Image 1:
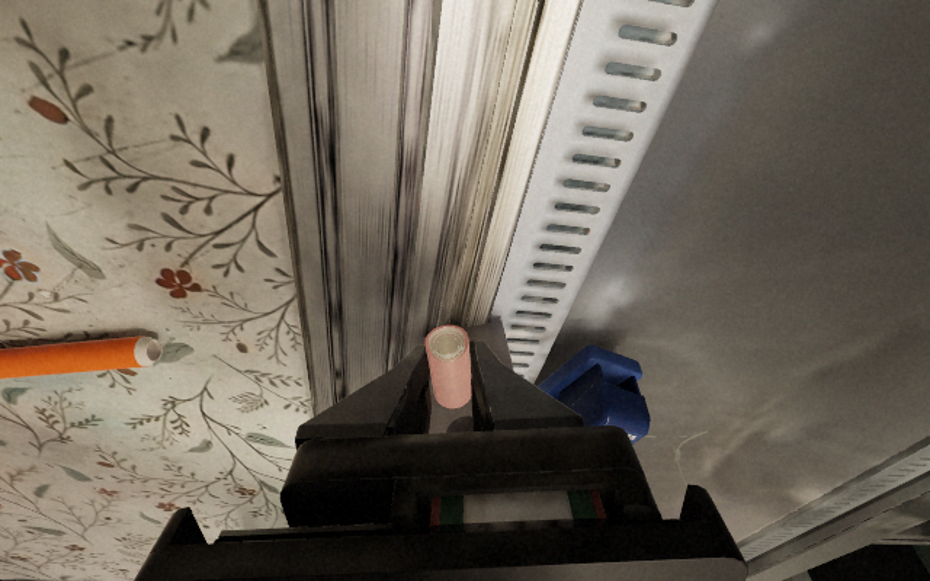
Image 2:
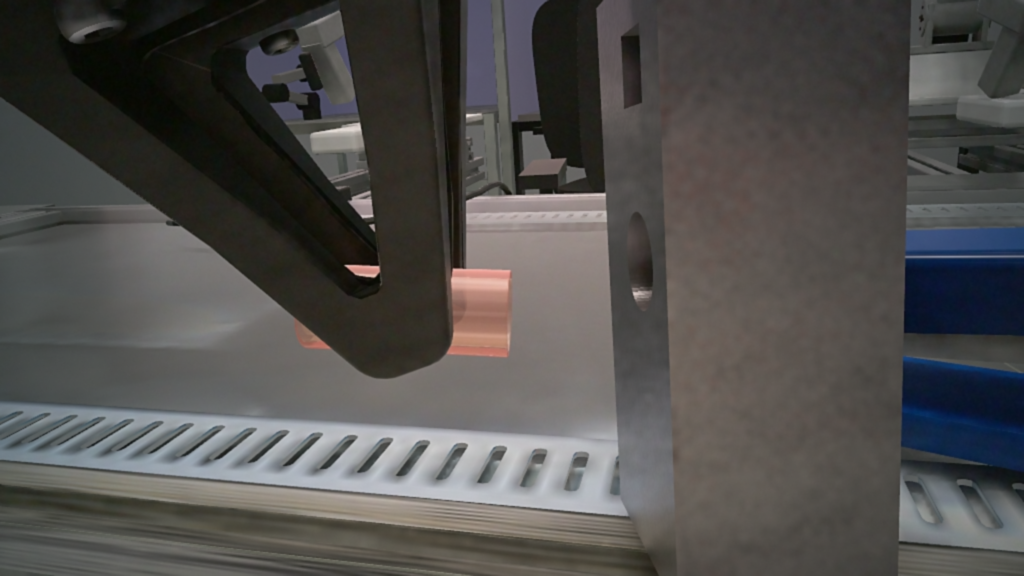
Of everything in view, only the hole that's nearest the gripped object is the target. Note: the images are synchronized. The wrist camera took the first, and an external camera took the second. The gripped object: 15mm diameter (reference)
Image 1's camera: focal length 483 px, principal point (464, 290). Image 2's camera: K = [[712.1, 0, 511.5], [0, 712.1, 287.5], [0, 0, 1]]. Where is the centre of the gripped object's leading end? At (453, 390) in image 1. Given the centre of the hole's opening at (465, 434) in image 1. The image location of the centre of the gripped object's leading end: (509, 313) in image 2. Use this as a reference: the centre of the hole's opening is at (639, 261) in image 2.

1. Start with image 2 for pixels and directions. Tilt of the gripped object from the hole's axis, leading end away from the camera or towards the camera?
Towards

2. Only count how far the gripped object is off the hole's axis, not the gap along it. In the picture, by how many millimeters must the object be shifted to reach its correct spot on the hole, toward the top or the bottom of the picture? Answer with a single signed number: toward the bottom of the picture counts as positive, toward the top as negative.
-7.0 mm

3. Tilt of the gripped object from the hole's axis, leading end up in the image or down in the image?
Down
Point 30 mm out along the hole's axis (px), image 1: (451, 397)
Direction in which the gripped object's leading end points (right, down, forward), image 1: [0.04, 0.63, 0.78]
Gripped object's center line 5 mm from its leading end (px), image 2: (480, 312)
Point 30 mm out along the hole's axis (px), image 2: (464, 276)
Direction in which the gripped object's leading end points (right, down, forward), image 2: [1.00, 0.03, -0.05]
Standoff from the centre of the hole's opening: 22.9 mm
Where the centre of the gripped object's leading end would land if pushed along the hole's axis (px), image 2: (640, 302)
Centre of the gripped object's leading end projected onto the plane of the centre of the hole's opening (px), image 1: (463, 419)

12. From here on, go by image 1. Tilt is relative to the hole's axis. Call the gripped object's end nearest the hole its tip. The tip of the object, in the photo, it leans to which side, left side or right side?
left
